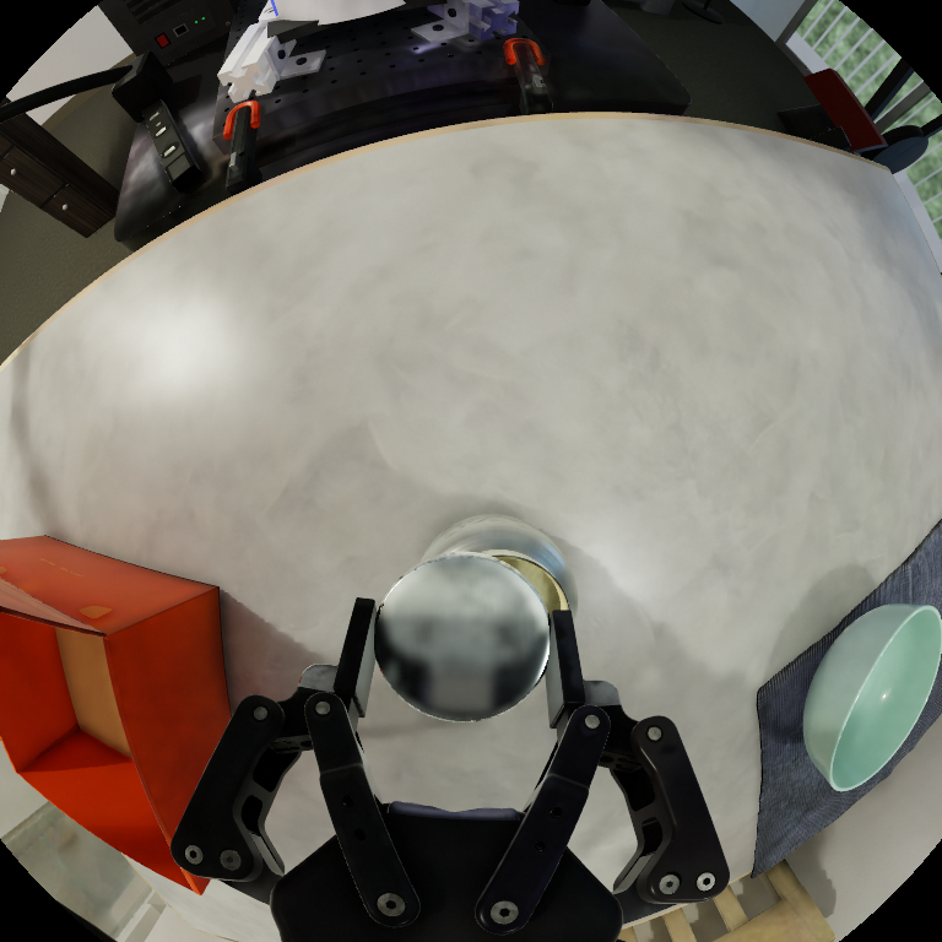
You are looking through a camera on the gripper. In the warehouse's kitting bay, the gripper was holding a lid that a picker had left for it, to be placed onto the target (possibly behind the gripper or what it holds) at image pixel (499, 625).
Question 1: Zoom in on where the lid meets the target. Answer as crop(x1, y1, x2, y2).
crop(270, 420, 640, 790)
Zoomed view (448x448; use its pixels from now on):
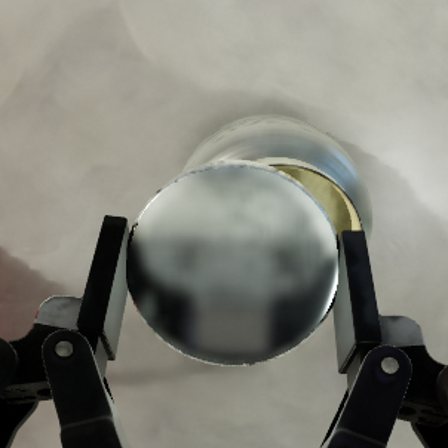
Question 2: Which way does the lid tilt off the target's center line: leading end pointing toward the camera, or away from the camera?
Away
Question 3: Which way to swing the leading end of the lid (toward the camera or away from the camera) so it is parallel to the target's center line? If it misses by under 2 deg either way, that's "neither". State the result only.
Toward
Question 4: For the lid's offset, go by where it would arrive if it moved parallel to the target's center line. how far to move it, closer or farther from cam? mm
farther, 2.1 mm
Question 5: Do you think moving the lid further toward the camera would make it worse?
Yes
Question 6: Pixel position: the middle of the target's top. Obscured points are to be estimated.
(277, 249)
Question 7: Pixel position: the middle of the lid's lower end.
(233, 260)
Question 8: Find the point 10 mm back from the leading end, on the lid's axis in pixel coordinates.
(233, 268)
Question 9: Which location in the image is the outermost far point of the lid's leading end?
(244, 350)
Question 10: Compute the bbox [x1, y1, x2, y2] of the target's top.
[189, 164, 362, 324]
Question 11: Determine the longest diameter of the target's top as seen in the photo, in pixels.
176 px
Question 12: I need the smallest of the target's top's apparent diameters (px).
159 px
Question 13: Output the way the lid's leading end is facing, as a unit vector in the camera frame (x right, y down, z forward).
[-0.01, 0.13, 0.99]
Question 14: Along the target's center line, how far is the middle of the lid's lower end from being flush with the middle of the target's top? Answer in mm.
11.2 mm
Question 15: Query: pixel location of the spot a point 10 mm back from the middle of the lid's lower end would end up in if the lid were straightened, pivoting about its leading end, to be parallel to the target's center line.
(233, 272)
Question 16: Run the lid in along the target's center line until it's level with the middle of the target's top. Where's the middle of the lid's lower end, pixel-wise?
(234, 247)
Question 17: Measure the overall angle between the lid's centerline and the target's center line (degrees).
6.8 deg
